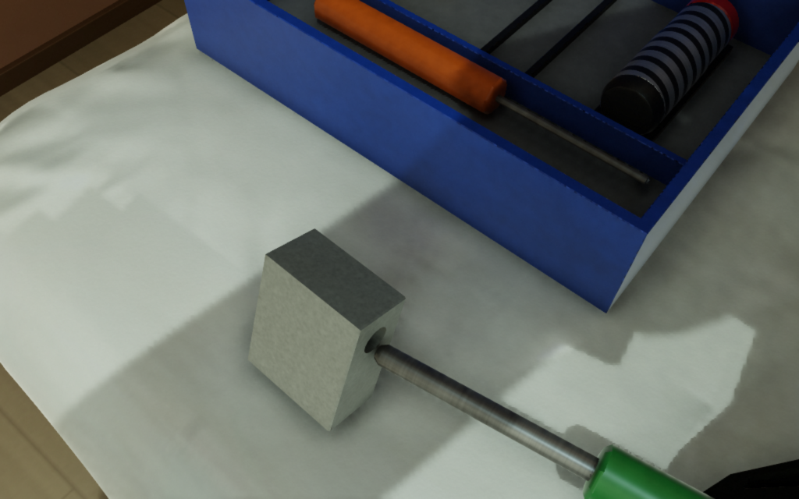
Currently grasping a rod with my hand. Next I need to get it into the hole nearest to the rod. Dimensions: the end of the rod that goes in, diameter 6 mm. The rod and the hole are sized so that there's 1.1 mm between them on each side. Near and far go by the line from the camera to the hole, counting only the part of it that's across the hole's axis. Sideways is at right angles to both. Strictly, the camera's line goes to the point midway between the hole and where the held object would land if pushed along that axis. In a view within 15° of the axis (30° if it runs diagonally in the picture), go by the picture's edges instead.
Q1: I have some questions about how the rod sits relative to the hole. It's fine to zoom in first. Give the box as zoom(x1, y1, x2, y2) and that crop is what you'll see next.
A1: zoom(340, 310, 480, 450)
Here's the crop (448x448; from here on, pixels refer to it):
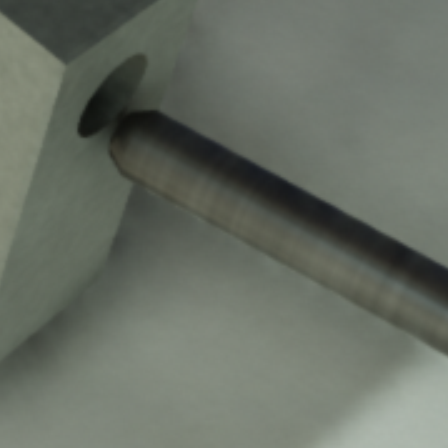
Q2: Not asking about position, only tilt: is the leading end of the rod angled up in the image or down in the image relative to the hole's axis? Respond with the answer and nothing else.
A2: down
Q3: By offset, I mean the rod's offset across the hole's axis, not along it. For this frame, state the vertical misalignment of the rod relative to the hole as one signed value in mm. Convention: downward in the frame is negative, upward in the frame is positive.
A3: -2 mm
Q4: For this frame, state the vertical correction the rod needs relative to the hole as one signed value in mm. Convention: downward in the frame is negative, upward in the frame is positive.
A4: +2 mm
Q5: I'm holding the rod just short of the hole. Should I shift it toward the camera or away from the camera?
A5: I should shift it toward the camera.
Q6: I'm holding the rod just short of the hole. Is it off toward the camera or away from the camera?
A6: It's off away from the camera.
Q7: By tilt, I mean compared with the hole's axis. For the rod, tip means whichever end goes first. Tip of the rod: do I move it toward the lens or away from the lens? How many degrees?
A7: Away from the lens, 5°
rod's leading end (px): (118, 131)
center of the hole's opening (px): (112, 95)
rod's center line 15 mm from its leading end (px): (281, 220)
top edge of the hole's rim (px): (145, 55)
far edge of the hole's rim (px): (125, 105)
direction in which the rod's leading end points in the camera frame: [-0.86, -0.43, 0.26]
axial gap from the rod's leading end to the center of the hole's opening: 1 mm
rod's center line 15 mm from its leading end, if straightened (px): (260, 246)
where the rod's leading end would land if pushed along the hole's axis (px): (113, 127)
